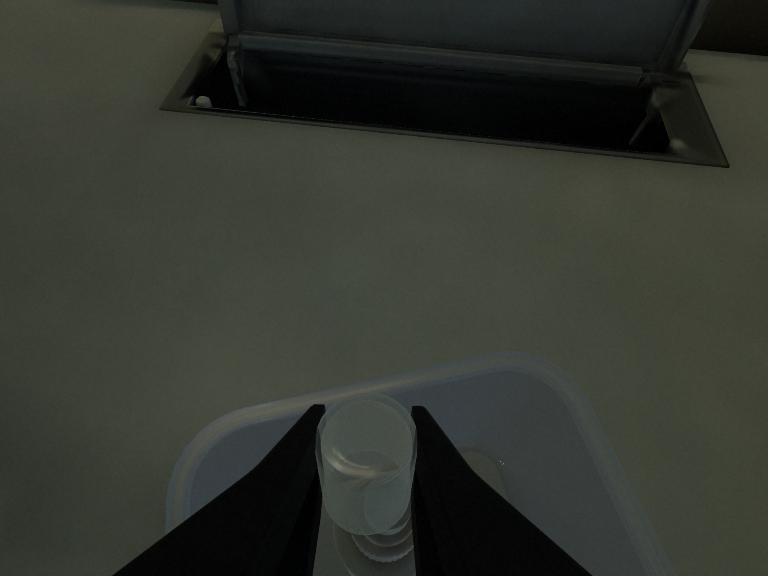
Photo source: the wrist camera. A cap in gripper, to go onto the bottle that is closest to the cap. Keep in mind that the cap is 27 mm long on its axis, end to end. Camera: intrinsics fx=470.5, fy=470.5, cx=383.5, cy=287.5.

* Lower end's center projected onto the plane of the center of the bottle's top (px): [366, 499]
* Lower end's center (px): [366, 488]
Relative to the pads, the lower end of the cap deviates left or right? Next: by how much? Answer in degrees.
0°
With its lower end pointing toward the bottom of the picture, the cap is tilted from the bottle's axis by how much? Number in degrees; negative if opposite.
11
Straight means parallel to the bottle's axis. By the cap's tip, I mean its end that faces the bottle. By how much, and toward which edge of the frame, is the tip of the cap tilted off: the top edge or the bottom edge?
11° toward the bottom edge
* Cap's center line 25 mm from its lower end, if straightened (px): [365, 462]
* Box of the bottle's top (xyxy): [363, 474, 413, 528]
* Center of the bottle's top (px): [388, 500]
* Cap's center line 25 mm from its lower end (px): [366, 438]
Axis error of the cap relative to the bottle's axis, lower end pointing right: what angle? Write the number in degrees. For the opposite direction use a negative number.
0
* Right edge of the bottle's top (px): [414, 500]
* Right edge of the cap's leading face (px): [410, 489]
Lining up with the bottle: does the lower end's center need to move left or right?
Right
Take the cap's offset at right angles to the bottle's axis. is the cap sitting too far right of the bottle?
no
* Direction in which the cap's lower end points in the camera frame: [-0.03, 0.71, 0.70]
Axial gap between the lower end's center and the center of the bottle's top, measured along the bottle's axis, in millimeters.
Unclear when looking along the axis: probably 1 to 16 mm. A side view would help.
